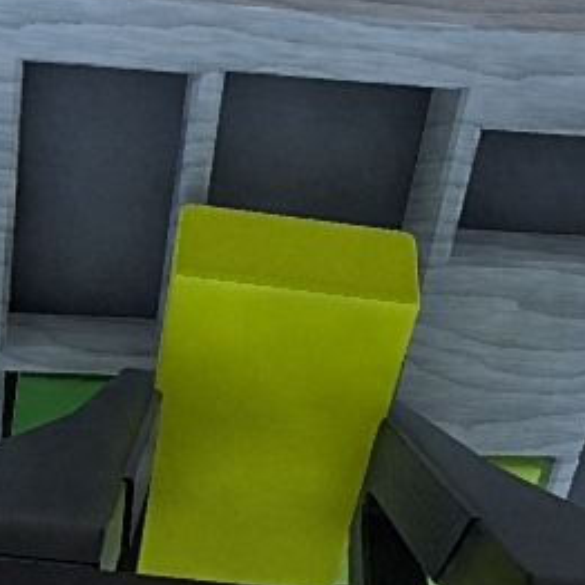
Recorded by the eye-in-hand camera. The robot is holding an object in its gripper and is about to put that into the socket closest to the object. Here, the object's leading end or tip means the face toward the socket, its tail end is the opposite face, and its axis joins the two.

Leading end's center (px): (265, 375)
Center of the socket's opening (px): (310, 272)
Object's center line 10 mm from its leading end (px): (262, 435)
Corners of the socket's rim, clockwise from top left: (222, 70), (467, 89), (383, 439), (171, 434)
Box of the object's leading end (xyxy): [137, 197, 417, 520]
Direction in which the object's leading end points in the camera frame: [0.00, -0.61, 0.79]
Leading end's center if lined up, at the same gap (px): (323, 335)
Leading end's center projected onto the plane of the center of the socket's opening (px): (256, 310)

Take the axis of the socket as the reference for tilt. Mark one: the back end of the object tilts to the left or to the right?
left

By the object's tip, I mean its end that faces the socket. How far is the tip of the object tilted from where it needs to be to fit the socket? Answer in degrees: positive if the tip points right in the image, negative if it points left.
+8.4°

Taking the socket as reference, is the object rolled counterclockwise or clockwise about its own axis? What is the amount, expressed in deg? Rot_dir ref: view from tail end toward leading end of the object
Clockwise, 0.2 deg

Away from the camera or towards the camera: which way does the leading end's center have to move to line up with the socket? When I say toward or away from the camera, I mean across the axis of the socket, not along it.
Towards

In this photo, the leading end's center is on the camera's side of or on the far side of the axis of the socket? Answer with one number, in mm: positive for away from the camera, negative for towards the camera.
+5

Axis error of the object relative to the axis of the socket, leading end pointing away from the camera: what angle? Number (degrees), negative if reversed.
-5.6

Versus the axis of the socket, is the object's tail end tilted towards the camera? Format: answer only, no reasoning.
No

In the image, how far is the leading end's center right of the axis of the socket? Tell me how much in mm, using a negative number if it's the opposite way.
-8

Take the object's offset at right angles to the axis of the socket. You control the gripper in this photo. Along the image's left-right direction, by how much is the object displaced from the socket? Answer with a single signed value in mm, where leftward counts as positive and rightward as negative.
+8 mm
